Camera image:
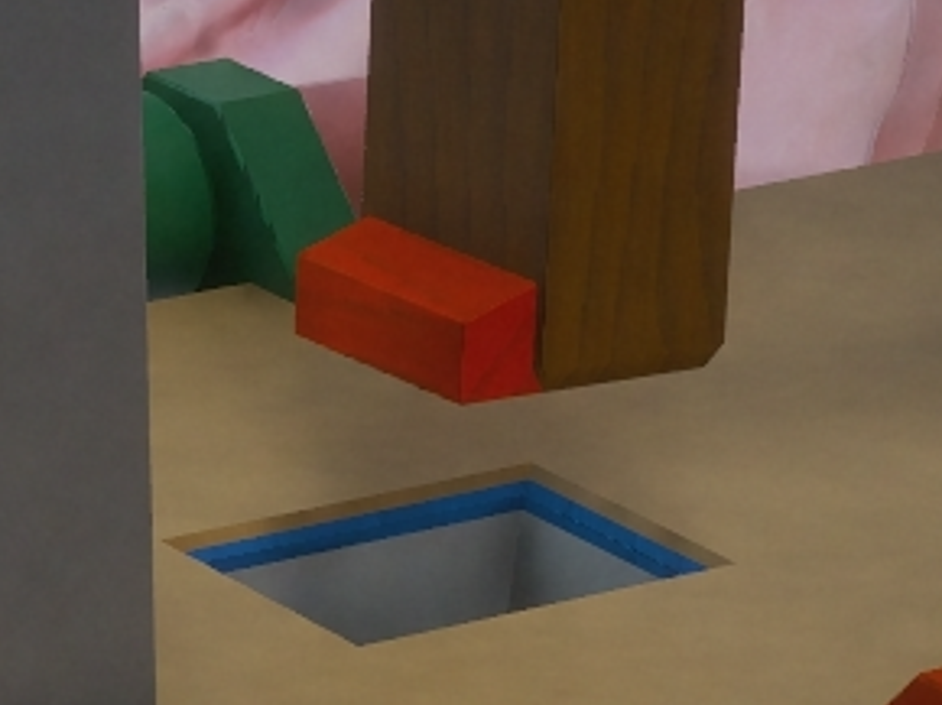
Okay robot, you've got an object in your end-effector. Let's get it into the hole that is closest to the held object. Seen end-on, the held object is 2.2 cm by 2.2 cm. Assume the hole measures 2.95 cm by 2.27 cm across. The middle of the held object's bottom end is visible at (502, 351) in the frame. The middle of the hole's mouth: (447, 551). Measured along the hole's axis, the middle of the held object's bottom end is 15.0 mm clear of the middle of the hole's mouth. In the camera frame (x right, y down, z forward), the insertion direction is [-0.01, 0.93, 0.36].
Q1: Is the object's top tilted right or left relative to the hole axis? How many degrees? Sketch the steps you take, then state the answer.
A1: Bottom at (502, 351)
20 mm back along its center line: (516, 71)
If it were straight, that would be at (510, 74)
The difference has a component of 6.2 px right
At about 14.58 px/mm, that's 6.2 / 14.58 = 0.4 mm
Its top leans asin(0.4 / 20) = 1° that way, so its bottom points left
Answer: Right, 1°
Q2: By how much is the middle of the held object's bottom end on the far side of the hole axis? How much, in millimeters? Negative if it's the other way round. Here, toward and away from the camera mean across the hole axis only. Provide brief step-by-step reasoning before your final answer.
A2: Bottom at (502, 351), hole at (447, 551)
Gap along the axis ≈ 15.0 mm
Pushed straight in, it lands at (496, 555)
Its miss has a component of 1.8 px toward the camera
Scale that way ≈ 4.87 px/mm
Offset = 1.8 / 4.87 = 0.4 mm
Answer: -0.4
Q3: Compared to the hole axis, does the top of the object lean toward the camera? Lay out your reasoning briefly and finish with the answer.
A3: If it were straight, the object would be seen about 71° from end-on
It's seen about 74° from end-on
Its top leans 74 - 71 = 3° away from the camera, so its bottom points toward the camera
Answer: No
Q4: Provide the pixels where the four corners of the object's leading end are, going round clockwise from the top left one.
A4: (285, 333), (536, 295), (721, 370), (466, 410)
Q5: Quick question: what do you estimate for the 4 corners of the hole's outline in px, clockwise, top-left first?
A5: (165, 540), (530, 464), (731, 563), (360, 645)
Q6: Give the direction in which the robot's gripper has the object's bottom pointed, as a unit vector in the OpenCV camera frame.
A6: [-0.04, 0.95, 0.31]
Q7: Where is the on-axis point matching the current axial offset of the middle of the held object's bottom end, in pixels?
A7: (453, 348)
